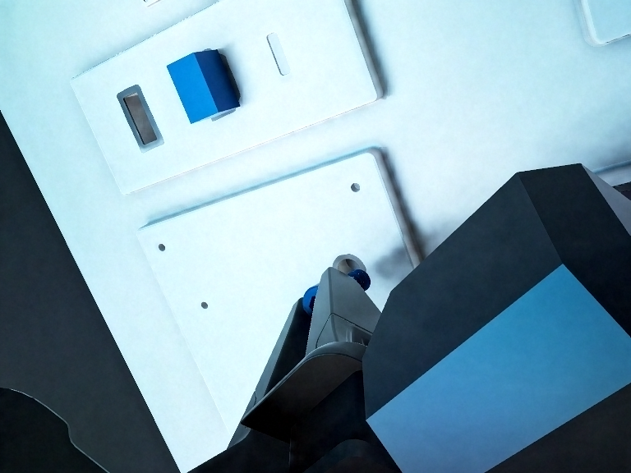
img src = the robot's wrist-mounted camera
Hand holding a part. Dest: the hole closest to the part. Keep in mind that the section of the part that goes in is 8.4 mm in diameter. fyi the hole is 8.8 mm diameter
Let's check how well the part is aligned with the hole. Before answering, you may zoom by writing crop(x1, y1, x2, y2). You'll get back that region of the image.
crop(330, 240, 430, 340)
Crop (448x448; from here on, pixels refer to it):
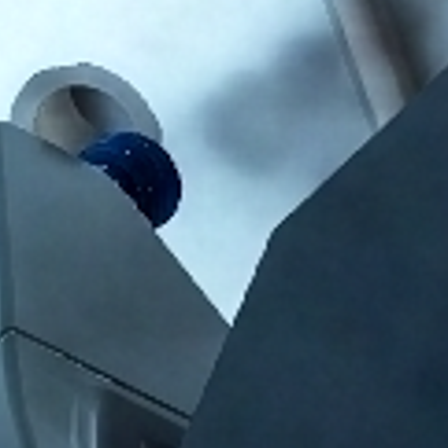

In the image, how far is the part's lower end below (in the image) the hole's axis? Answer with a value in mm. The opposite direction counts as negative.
-1.7

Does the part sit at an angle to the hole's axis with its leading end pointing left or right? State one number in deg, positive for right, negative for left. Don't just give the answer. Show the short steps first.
Leading end at (134, 180)
10 mm back along its center line: (73, 216)
If it were straight, that would be at (98, 235)
The difference has a component of 26.4 px left
At about 12.99 px/mm, that's 26.4 / 12.99 = 2.0 mm
Its tail end leans asin(2.0 / 10) = 12° that way, so its leading end points right
So: 12
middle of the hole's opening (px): (84, 134)
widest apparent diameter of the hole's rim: 107 px
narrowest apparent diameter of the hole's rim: 92 px
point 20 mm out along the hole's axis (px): (7, 236)
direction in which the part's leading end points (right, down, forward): [0.52, -0.21, 0.83]
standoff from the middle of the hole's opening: 10.6 mm
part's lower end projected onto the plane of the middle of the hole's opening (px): (170, 128)
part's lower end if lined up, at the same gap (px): (45, 186)
